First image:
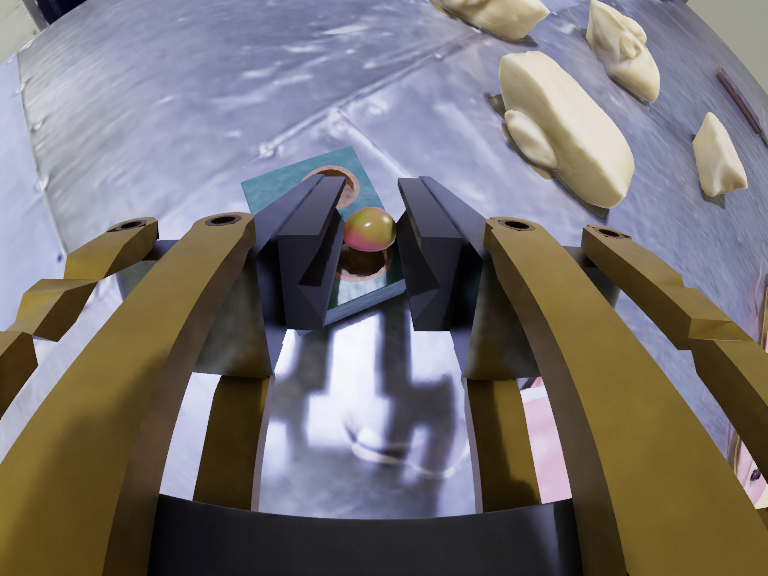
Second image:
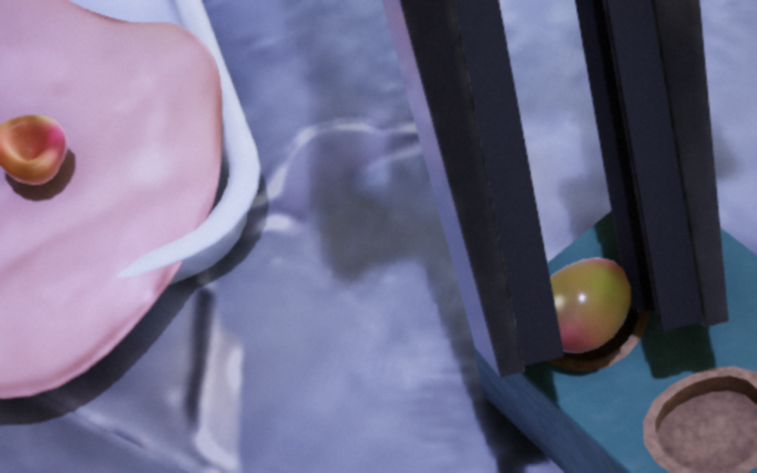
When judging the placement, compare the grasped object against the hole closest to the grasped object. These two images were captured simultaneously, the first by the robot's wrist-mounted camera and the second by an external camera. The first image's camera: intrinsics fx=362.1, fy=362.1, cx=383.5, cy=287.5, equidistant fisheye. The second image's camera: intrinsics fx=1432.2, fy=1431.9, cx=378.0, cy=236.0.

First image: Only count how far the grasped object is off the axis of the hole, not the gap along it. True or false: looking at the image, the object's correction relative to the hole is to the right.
False

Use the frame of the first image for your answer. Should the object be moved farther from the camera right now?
No

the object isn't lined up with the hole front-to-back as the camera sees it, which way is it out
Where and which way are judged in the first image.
back, away from the camera

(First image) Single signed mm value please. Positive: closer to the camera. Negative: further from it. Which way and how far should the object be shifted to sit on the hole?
5

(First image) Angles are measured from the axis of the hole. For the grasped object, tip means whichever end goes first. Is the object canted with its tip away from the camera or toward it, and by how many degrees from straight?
Tip toward the camera, 5°

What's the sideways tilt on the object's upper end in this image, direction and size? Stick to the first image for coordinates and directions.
Right, 8°

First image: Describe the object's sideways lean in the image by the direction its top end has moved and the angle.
Right, 8°

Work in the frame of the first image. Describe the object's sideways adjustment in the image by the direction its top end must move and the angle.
Left, 8°
